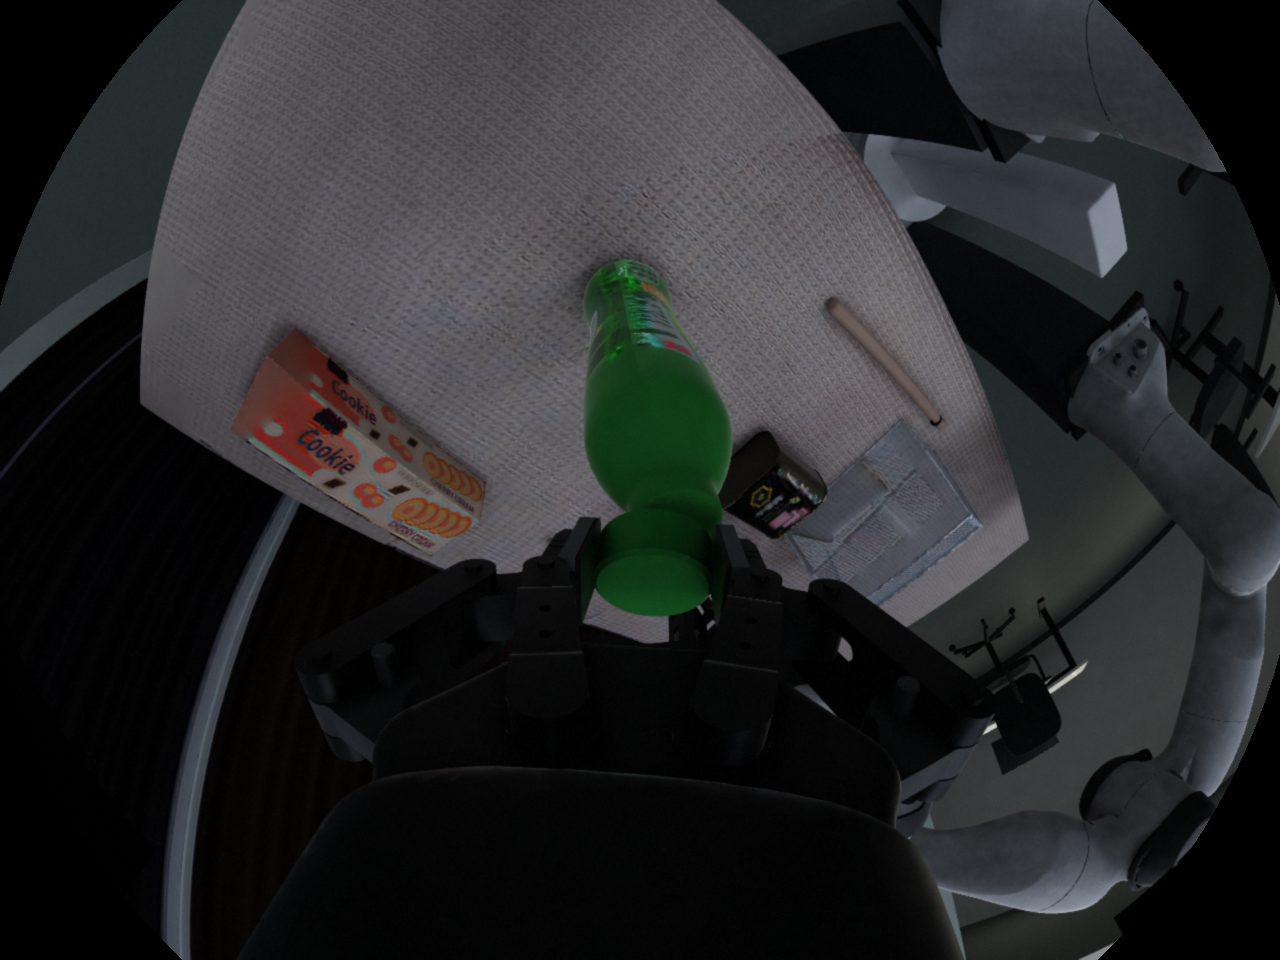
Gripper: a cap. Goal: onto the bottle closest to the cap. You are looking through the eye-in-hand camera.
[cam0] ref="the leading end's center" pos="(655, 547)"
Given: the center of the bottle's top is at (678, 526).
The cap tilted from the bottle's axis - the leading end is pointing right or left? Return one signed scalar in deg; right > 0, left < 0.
10
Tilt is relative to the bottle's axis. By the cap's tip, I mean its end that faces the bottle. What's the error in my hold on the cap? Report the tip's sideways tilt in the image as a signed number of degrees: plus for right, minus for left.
10°
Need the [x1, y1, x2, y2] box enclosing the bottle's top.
[632, 493, 723, 556]
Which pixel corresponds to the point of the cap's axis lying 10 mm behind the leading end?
(653, 570)
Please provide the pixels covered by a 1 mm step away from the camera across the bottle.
1.8
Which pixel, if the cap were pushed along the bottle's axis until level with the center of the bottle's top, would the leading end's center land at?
(653, 535)
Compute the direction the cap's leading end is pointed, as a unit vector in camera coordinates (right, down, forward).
[0.08, -0.69, 0.72]
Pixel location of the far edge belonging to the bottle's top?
(682, 554)
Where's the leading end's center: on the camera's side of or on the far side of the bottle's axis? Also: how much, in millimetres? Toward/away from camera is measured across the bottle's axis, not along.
2 mm to the far side
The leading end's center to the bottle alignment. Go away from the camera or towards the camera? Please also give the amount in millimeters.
2 mm towards
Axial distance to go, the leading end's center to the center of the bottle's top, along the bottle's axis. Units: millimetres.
6 mm
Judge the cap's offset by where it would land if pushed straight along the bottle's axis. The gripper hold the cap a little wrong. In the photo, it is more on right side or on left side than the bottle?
Left side
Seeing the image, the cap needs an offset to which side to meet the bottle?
The right
